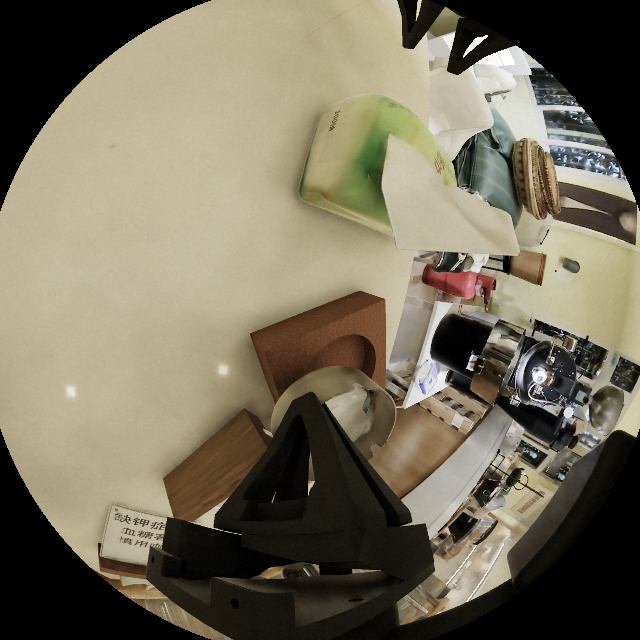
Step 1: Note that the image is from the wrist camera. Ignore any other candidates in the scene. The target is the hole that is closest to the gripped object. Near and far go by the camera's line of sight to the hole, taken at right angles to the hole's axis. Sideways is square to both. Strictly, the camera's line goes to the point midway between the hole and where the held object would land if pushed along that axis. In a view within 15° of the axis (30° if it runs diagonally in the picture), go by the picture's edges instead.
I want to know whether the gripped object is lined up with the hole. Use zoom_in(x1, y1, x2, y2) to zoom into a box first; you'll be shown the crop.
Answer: zoom_in(220, 260, 460, 500)
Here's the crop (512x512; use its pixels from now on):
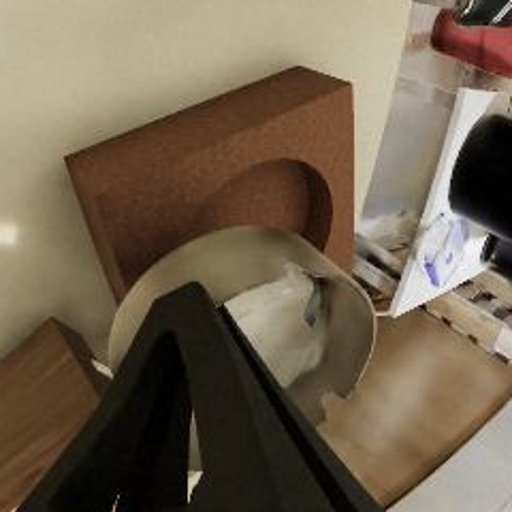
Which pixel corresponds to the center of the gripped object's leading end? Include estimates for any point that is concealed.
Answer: [225, 329]
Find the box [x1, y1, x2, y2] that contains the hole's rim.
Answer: [169, 158, 332, 333]
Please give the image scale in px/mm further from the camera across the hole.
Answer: 1.6
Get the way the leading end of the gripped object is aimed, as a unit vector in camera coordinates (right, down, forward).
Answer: [-0.39, -0.27, 0.88]
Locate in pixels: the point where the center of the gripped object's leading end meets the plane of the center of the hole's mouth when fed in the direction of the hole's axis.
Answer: [184, 285]
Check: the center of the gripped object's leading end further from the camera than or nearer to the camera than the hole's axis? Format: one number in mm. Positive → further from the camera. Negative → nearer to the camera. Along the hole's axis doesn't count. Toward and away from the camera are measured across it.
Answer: -18.7
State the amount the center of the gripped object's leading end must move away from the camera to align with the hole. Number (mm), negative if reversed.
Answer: 18.7
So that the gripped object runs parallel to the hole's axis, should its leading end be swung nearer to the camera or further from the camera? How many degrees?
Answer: nearer, 8 deg
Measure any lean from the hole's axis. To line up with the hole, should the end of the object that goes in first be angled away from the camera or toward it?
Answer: toward
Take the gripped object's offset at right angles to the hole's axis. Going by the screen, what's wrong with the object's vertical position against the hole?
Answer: It's low
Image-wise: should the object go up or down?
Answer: Up
